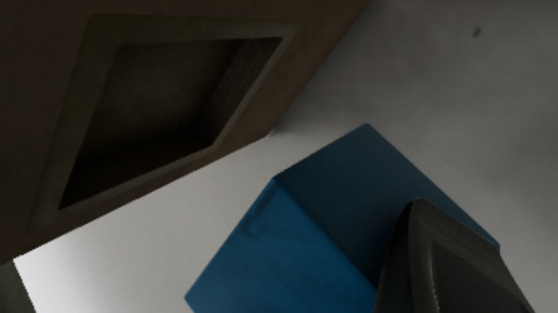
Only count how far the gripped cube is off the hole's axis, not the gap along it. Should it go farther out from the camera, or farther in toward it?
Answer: Farther in toward the camera, 7.4 mm.
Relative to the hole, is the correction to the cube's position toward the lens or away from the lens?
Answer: Toward the lens
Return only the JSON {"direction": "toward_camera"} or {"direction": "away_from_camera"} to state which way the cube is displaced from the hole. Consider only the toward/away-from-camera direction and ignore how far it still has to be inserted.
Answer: {"direction": "away_from_camera"}
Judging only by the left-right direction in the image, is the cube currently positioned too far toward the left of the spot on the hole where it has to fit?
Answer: No
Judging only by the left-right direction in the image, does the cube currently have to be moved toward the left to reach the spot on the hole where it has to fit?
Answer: Yes
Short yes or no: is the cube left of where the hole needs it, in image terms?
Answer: No
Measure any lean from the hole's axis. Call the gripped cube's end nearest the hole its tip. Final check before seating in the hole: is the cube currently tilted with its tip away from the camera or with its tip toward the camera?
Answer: It is tilted with its tip 4.5° away from the camera.
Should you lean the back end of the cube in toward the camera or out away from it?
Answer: away
